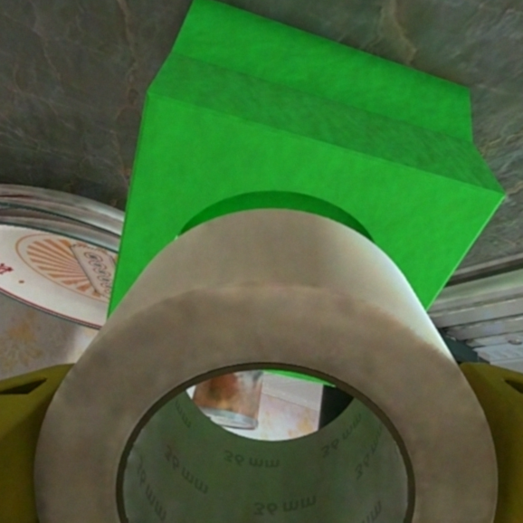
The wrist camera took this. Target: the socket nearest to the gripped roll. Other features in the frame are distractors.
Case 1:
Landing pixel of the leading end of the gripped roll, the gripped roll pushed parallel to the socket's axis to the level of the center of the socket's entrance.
(276, 226)
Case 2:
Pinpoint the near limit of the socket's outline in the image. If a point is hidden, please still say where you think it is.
(277, 190)
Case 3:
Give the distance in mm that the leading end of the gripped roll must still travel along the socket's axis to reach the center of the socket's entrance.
45.1 mm
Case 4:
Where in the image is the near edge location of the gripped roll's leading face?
(278, 208)
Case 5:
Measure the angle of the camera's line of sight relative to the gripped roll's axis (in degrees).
31
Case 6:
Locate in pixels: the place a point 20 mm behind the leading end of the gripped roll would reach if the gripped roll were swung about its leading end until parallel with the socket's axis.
(268, 450)
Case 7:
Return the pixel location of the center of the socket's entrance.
(274, 278)
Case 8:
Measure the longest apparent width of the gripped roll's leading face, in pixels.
308
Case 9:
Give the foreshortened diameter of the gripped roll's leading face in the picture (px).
279
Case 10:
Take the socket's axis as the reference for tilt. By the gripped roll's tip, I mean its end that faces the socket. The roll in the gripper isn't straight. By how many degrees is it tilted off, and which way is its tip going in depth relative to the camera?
21°, tip away from the camera
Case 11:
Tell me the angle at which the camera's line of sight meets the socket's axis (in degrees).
44
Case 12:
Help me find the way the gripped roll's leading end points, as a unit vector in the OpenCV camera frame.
[0.00, -0.19, 0.98]
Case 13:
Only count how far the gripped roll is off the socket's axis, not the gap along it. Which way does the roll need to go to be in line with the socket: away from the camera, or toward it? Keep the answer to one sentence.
It needs to go away from the camera.
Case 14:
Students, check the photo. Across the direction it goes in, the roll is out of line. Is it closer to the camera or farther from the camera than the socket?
Closer
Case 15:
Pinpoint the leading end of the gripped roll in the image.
(272, 357)
